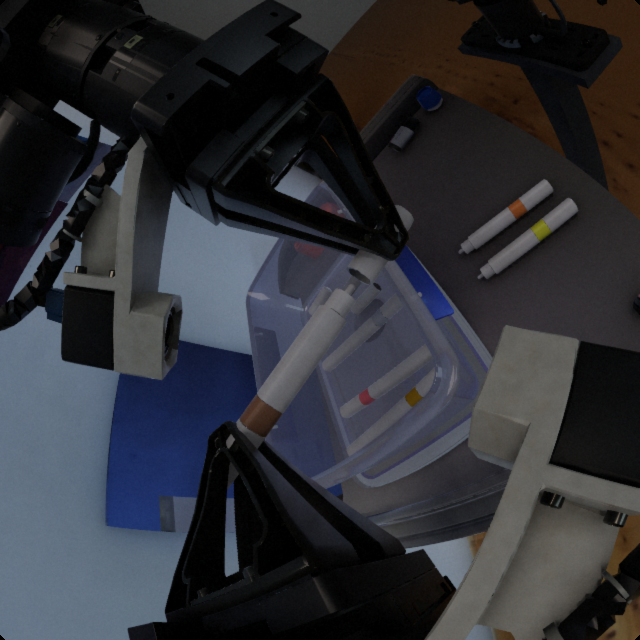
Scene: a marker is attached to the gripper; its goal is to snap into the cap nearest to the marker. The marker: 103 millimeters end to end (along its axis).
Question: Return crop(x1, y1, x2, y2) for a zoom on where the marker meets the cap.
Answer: crop(270, 230, 400, 360)
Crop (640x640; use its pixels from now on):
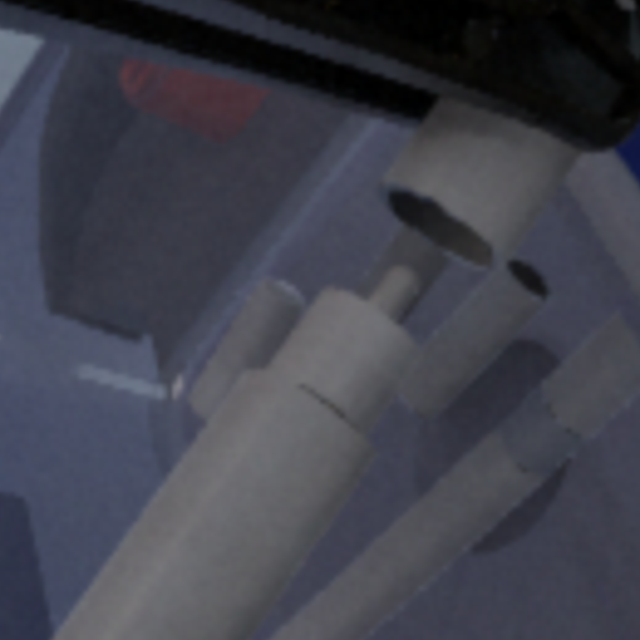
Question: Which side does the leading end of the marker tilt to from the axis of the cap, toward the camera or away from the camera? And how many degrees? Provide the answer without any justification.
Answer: 6° away
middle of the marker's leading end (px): x=411, y=269
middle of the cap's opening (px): x=440, y=228
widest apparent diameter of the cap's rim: 126 px
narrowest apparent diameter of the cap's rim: 31 px
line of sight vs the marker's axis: 71°
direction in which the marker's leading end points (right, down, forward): [0.57, -0.80, 0.18]
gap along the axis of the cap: 4.5 mm
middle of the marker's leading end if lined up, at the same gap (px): x=411, y=269
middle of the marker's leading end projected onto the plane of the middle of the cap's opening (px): x=439, y=228
